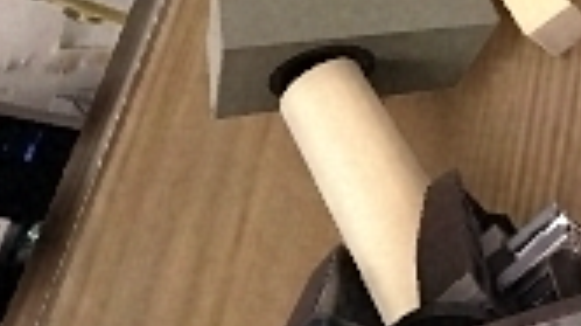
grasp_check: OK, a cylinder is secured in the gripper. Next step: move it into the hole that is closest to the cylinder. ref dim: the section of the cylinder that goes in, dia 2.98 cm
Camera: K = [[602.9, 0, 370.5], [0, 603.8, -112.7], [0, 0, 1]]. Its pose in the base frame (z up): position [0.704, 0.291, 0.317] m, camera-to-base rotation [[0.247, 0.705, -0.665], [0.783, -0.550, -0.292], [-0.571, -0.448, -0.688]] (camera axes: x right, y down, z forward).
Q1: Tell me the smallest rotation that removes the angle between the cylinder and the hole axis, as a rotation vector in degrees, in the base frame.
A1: [0, -7, -14]
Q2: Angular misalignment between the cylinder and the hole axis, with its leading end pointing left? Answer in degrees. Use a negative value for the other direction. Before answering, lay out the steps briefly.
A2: Leading end at [319, 86]
50 mm back along its center line: [397, 227]
If it were straight, that would be at [353, 250]
The difference has a component of 47.8 px right
At about 3.55 px/mm, that's 47.8 / 3.55 = 13.5 mm
Its back end leans asin(13.5 / 50) = 16° that way, so its leading end points left
=> +16
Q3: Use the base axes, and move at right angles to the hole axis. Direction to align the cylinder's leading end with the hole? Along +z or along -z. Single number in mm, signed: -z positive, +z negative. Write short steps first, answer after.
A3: Move right ≈ 2.1 mm, along [0.00, 0.83, -0.56]
Move to the far side ≈ 1.5 mm, along [0.00, -0.56, -0.83]
z: 2.1 × -0.56 + 1.5 × -0.83 = -2.4 mm
=> +2.4
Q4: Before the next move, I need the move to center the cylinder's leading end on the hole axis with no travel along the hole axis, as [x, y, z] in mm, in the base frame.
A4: [0.0, 0.9, -2.4]
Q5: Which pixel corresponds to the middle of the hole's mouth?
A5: [323, 74]
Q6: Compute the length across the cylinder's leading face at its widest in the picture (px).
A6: 90
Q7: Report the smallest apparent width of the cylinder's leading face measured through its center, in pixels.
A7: 40
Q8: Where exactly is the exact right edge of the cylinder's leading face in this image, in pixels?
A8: [358, 65]
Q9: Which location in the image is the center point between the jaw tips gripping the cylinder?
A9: [408, 237]
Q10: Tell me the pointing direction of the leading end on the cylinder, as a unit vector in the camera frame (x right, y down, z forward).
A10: [-0.50, -0.60, 0.62]
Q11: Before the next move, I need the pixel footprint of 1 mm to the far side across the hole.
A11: 1.3
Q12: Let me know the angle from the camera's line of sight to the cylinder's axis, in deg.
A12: 64
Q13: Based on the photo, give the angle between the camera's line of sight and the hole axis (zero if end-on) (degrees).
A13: 64
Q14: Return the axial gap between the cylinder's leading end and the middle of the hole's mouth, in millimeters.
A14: 4.6
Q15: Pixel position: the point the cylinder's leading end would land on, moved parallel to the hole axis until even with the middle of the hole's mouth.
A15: [317, 74]
